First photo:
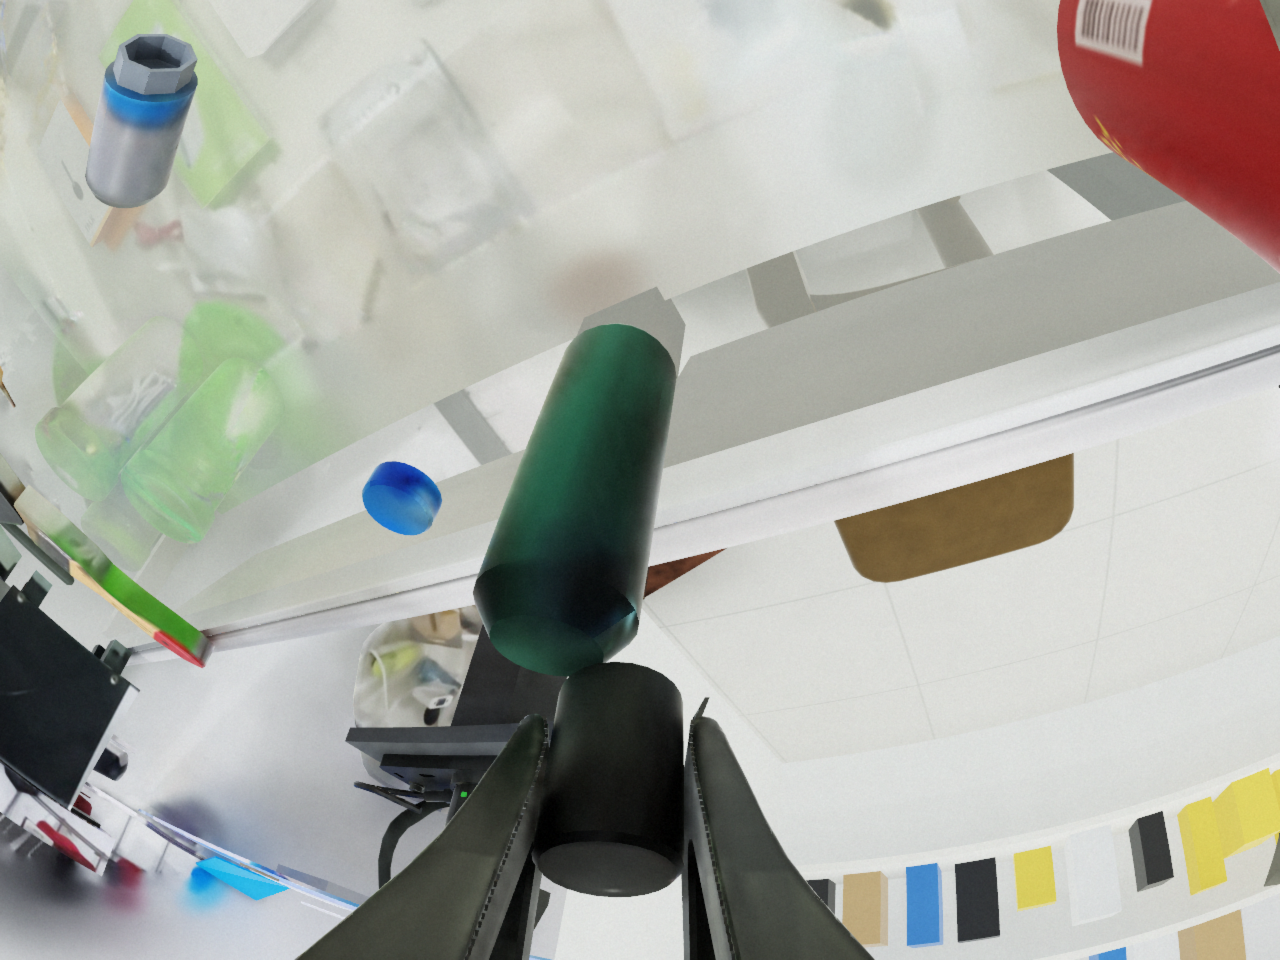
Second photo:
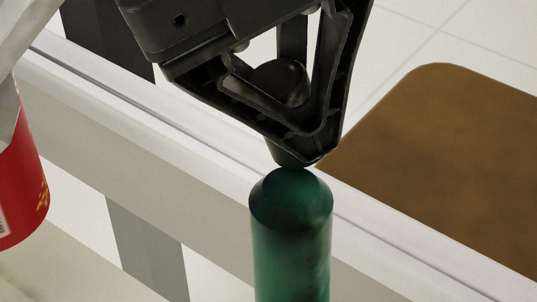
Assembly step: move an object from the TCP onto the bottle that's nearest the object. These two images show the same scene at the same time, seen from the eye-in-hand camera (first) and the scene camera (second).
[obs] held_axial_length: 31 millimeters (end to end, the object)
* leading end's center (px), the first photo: (620, 704)
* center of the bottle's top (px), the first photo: (545, 648)
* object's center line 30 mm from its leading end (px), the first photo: (607, 863)
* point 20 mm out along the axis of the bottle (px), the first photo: (517, 761)
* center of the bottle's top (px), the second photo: (290, 186)
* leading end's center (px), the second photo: (300, 145)
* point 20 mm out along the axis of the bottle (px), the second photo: (290, 142)
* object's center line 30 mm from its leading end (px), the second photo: (275, 82)
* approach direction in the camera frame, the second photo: [0.03, 0.71, 0.70]
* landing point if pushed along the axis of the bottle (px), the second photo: (300, 153)
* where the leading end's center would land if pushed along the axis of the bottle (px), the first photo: (623, 685)

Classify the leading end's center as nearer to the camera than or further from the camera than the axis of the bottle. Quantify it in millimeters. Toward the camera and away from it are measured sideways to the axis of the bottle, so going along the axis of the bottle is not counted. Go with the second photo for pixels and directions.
further, 15.4 mm

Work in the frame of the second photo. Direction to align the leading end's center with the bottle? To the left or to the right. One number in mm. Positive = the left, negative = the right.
3.5

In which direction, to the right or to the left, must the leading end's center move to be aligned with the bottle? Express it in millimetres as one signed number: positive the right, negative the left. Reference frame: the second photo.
-3.5

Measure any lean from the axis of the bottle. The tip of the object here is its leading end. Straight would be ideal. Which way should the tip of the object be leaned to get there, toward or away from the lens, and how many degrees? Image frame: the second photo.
Toward the lens, 2°

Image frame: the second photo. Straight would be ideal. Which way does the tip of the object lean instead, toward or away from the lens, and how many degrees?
Away from the lens, 2°

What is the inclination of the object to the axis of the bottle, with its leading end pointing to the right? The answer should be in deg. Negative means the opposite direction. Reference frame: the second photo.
16

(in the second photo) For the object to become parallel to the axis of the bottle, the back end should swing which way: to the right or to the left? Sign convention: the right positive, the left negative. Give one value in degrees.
16

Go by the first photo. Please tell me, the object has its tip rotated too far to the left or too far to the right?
Too far to the left.

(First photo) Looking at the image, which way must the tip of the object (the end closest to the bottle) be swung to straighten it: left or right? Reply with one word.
right
